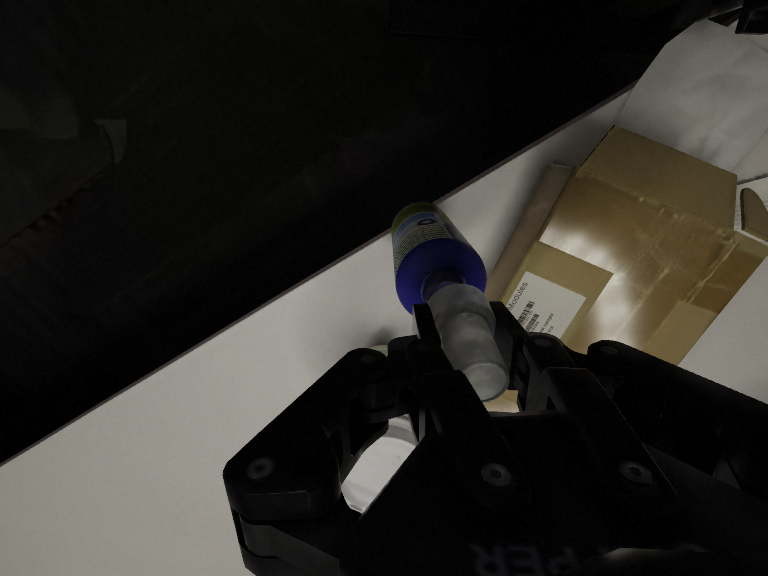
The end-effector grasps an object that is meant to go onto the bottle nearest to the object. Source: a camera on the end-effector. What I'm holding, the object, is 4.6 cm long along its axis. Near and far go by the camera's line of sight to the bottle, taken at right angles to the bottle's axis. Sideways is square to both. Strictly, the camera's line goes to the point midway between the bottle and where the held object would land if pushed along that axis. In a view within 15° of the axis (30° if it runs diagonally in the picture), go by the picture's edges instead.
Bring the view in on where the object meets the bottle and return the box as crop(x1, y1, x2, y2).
crop(350, 240, 560, 450)
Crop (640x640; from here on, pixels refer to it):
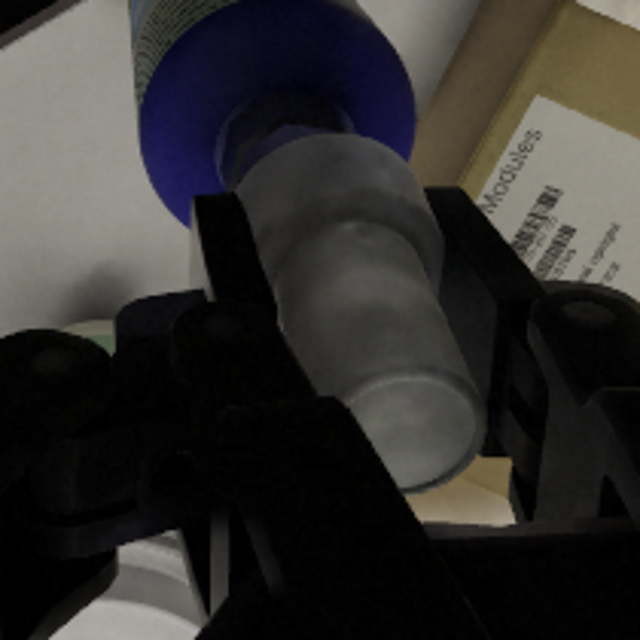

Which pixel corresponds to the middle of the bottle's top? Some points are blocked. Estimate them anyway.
(298,180)

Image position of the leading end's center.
(324,219)

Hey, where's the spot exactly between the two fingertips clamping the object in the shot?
(322,247)

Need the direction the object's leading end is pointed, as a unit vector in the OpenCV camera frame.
[-0.02, -0.48, 0.88]

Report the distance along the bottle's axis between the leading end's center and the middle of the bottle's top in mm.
21 mm

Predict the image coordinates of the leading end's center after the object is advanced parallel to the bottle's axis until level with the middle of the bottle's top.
(300,163)

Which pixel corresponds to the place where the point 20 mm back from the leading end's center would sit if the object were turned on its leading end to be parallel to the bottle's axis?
(353,285)

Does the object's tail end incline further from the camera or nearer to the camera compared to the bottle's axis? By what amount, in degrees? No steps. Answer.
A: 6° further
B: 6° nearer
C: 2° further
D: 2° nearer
A

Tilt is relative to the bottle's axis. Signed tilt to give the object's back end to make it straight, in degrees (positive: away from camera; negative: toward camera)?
-6°

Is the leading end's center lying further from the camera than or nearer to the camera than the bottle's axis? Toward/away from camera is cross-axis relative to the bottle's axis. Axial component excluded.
Nearer

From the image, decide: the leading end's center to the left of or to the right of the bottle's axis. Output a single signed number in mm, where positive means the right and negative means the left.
1

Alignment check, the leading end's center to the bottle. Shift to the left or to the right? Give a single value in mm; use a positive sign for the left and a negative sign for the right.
1

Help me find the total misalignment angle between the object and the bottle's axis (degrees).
7
